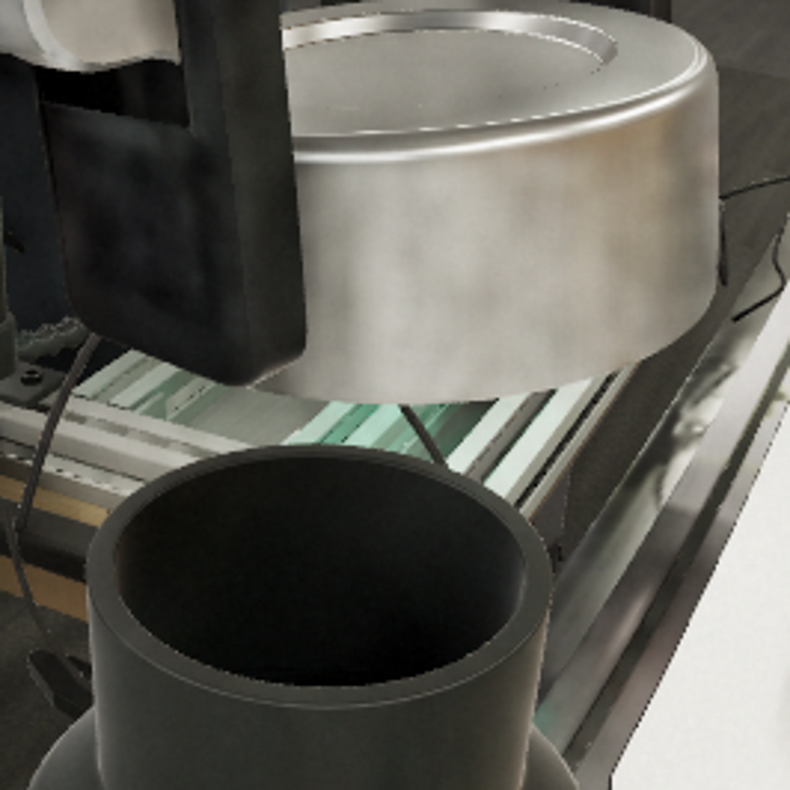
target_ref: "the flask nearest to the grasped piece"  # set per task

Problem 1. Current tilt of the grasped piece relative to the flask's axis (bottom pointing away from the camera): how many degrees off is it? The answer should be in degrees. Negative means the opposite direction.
-1
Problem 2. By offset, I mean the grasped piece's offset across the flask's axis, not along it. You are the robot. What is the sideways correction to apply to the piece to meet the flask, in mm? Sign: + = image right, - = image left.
-9.3 mm
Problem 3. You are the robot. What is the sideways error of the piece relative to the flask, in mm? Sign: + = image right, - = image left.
+9.3 mm
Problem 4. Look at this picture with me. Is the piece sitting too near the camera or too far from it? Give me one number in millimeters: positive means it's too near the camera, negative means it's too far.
-5.8 mm
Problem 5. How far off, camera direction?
5.8 mm too far from the camera.
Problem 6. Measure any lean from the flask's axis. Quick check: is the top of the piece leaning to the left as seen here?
Yes.
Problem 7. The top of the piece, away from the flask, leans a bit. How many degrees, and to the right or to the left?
5° to the left
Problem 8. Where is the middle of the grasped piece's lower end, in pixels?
(423, 275)
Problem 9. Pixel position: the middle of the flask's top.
(320, 556)
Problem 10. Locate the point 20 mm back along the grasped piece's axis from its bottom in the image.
(405, 72)
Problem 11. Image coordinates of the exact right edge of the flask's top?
(555, 568)
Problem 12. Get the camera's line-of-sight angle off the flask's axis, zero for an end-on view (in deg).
57 degrees
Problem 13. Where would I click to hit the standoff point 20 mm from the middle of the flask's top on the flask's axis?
(323, 380)
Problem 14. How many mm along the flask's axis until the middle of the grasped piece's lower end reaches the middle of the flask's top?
28.8 mm
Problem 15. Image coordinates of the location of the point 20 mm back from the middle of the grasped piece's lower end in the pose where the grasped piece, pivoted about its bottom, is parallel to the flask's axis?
(426, 72)
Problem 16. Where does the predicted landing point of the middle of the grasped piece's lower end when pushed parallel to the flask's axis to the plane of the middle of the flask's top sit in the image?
(410, 530)
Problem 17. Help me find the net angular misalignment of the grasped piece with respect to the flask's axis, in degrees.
5 degrees
